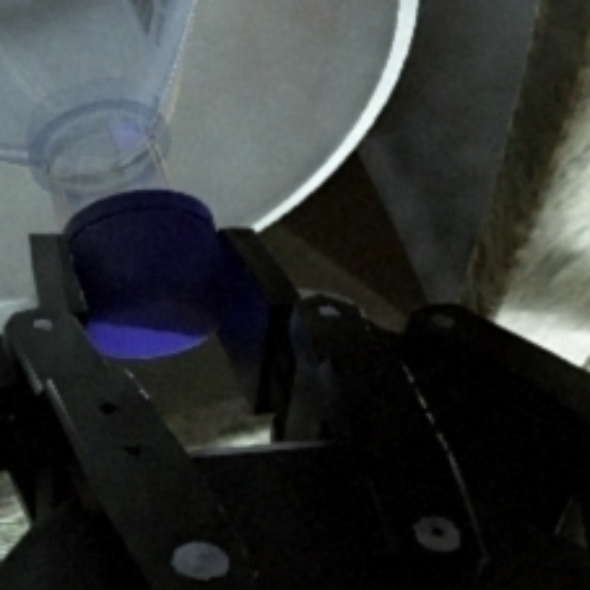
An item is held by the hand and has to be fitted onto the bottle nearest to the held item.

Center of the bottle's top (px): x=122, y=226
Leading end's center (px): x=138, y=234
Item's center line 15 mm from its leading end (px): x=147, y=298
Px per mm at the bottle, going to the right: 4.8
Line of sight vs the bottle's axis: 57°
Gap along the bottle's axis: 3 mm
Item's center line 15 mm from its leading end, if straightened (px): x=156, y=296
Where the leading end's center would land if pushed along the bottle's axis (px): x=134, y=223
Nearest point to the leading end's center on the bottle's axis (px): x=125, y=237
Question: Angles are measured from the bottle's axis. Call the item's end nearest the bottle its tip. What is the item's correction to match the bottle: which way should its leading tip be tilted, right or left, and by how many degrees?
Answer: Left, 7 degrees
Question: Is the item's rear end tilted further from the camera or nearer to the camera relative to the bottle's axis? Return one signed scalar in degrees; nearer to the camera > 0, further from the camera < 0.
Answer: -1
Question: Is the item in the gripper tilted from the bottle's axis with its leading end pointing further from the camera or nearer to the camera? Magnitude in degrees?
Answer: 1° nearer
